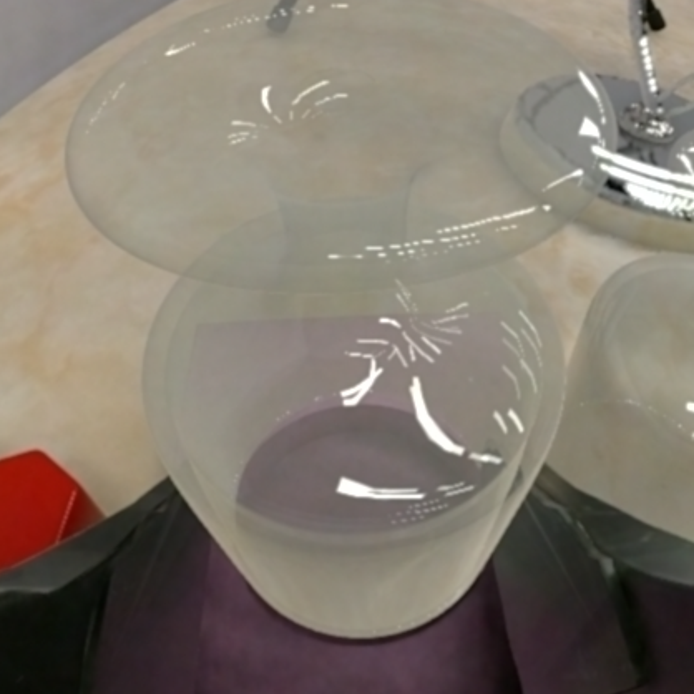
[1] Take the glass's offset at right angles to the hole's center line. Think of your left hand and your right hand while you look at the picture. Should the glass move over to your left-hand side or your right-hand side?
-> It should move over to the left-hand side.
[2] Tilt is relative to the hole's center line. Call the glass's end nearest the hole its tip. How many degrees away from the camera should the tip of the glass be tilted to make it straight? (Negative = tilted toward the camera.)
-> -4°
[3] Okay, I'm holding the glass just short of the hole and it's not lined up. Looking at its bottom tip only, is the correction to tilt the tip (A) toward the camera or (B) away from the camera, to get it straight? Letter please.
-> A
